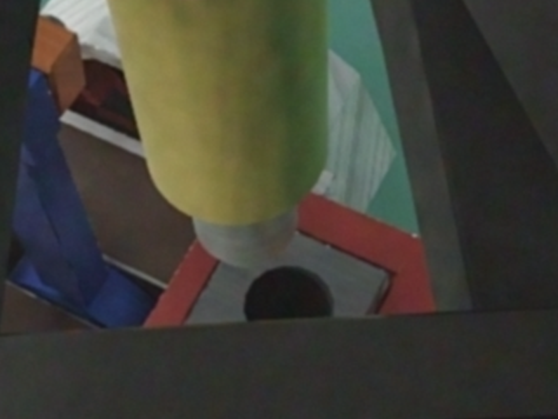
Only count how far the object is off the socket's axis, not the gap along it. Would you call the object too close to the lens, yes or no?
Yes
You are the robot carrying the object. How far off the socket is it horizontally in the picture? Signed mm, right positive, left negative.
-5.1 mm
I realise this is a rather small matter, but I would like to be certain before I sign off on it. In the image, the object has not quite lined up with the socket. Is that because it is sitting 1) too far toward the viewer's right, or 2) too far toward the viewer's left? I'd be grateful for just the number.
2
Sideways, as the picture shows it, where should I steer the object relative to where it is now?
Further right
